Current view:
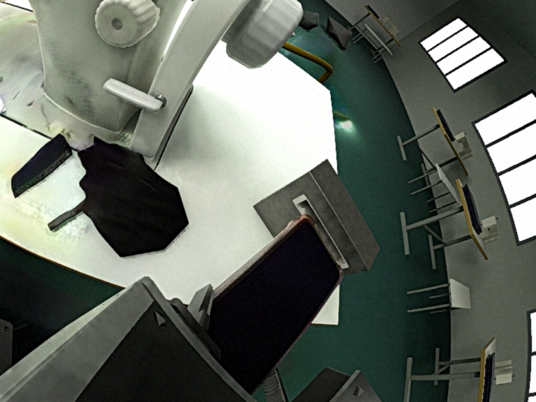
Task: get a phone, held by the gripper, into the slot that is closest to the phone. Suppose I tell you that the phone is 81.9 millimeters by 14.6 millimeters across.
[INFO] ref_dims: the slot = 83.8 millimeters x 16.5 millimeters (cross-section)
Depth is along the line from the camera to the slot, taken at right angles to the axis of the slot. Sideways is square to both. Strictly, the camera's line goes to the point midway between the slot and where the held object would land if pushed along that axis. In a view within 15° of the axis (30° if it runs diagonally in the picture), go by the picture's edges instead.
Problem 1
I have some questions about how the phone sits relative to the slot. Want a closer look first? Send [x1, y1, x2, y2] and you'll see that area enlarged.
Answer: [170, 120, 440, 390]
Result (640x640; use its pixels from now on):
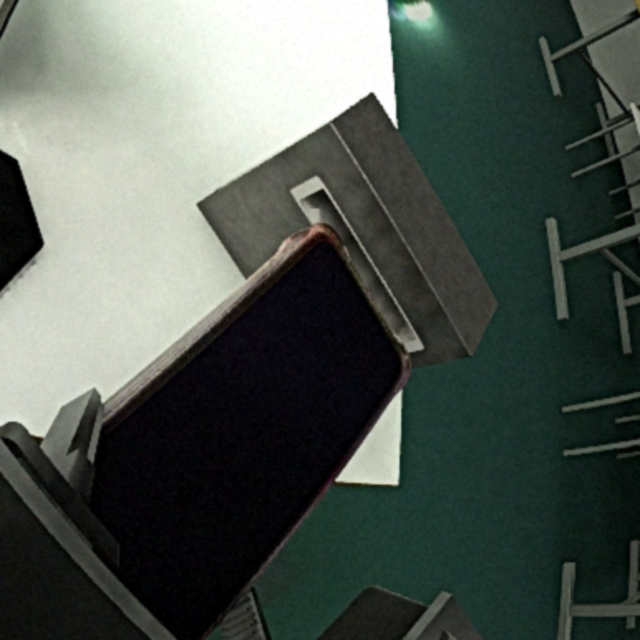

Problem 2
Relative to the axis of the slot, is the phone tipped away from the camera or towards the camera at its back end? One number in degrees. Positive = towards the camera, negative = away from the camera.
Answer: 0

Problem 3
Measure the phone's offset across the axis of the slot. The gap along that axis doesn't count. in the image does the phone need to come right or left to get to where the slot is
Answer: left

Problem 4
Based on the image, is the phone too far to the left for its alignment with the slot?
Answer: No

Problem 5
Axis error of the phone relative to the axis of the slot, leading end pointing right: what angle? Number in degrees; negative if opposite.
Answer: 0

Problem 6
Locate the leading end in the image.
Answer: (362, 297)

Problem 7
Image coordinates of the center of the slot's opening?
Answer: (359, 271)

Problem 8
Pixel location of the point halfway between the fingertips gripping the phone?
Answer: (163, 509)

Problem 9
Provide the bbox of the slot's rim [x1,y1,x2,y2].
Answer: [298, 187, 417, 345]

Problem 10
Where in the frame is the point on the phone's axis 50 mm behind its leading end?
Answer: (302, 368)

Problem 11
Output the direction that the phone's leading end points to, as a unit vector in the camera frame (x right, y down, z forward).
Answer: [0.60, -0.42, 0.67]

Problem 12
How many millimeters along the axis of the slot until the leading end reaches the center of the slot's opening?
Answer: 13.8 mm

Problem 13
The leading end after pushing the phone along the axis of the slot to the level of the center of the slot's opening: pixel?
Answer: (376, 280)

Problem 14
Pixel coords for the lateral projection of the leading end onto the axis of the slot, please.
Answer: (345, 287)

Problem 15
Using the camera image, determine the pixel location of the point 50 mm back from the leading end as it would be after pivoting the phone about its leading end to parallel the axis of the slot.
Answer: (302, 368)

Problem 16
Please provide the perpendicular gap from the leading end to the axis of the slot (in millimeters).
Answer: 9.0 mm
